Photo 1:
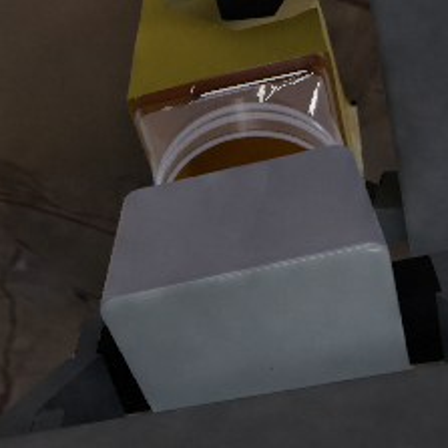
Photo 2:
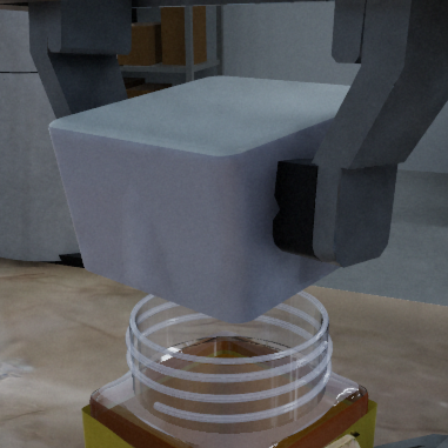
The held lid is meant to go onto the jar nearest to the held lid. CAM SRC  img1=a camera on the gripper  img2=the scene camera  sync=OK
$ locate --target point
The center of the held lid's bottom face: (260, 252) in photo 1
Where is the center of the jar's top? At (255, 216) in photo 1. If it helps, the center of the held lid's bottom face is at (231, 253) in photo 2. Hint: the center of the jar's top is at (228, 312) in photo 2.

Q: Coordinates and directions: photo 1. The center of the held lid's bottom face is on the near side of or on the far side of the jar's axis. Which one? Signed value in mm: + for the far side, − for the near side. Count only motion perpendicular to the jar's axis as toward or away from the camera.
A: 0
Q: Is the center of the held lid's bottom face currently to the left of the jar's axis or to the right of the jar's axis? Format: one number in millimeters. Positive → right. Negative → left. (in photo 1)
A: 1
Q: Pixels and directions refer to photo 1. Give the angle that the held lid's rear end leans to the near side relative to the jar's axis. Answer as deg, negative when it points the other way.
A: -5
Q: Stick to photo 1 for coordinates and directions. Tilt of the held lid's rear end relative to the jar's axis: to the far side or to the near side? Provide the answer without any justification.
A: far side
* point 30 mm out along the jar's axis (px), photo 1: (262, 294)
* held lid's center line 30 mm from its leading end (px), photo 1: (269, 350)
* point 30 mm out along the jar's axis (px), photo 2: (227, 192)
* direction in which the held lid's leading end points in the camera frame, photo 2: [0.09, 0.90, 0.42]
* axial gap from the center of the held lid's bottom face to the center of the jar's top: 15 mm
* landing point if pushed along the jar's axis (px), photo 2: (231, 313)
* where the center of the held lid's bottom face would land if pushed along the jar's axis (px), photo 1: (257, 215)
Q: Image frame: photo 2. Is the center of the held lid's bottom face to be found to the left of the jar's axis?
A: no
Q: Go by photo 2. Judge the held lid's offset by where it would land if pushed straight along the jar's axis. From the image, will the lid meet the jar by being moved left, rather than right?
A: Yes
